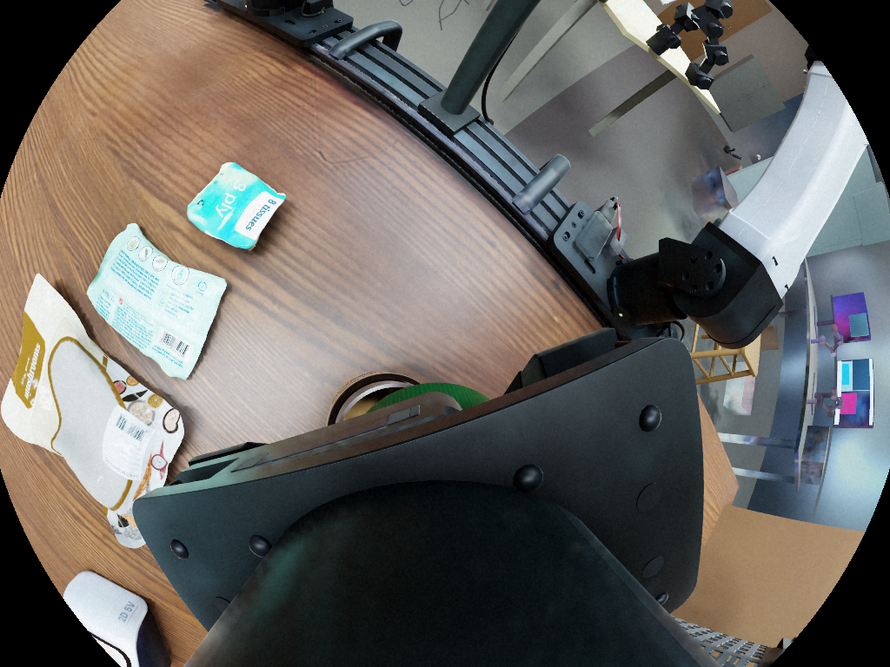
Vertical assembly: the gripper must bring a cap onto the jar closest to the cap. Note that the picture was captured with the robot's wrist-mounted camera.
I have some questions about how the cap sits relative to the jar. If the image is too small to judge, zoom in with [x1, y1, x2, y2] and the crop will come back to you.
[280, 300, 560, 580]
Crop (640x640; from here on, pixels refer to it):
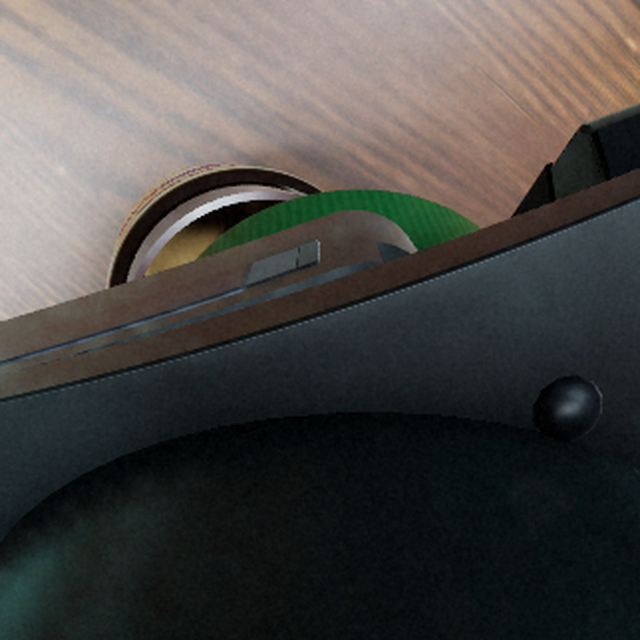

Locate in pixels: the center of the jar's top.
(266, 331)

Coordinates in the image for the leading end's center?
(350, 358)

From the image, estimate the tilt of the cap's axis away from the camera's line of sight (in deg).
37 degrees

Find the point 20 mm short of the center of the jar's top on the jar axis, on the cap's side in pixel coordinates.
(287, 358)

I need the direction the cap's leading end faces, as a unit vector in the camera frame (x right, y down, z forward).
[-0.15, -0.25, 0.96]

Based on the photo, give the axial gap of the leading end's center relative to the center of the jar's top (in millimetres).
23 mm

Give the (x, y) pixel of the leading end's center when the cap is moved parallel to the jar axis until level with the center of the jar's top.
(317, 328)

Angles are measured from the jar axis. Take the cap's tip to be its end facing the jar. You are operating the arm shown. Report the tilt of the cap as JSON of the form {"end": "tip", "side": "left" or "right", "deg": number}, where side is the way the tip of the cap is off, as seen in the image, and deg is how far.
{"end": "tip", "side": "right", "deg": 10}

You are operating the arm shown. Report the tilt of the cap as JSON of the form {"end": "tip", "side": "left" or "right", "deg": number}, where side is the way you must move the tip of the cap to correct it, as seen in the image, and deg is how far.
{"end": "tip", "side": "left", "deg": 10}

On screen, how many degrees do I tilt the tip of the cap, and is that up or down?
20°, down

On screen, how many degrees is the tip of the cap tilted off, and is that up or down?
20°, up

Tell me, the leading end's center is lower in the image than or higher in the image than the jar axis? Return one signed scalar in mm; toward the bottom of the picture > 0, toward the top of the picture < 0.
0
